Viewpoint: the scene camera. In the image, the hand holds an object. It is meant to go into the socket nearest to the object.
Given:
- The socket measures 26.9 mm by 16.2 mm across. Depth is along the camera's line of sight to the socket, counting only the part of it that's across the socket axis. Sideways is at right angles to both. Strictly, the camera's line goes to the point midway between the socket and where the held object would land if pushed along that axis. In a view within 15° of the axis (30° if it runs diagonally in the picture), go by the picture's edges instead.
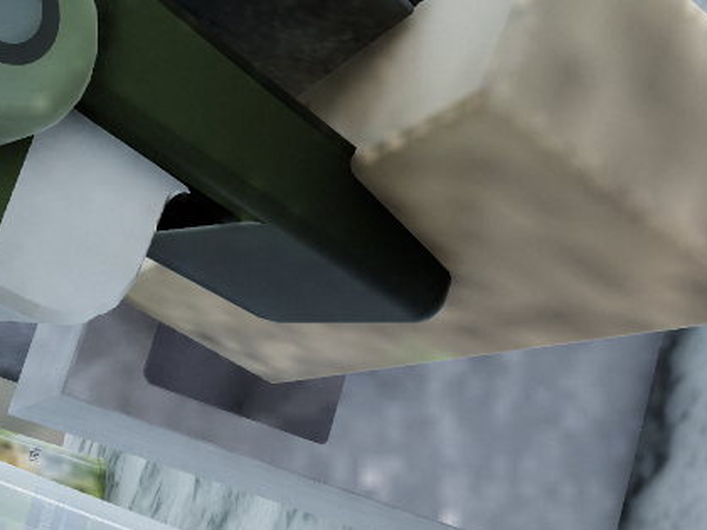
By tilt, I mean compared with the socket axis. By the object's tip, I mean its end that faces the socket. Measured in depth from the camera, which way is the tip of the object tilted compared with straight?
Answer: Toward the camera
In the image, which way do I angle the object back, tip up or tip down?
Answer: Tip down
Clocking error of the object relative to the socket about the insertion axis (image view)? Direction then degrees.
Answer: CW 8 deg
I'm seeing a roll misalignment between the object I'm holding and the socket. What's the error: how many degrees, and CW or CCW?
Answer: 8° CW
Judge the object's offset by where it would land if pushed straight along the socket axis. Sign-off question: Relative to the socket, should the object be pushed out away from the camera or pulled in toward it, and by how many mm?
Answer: Out away from the camera, 3 mm
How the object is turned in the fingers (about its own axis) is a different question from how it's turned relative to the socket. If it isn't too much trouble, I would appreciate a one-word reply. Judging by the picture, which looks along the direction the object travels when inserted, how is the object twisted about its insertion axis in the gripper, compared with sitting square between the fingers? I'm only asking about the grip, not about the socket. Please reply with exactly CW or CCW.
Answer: CW
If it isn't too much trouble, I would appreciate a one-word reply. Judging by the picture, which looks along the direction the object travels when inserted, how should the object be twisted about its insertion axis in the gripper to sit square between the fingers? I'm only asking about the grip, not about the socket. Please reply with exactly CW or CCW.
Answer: CCW
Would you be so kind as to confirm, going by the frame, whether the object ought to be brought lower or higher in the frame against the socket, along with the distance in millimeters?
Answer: Lower, 9 mm
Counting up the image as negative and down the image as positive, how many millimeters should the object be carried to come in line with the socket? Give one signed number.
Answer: +9 mm
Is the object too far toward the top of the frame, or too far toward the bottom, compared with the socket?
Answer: Too far toward the top
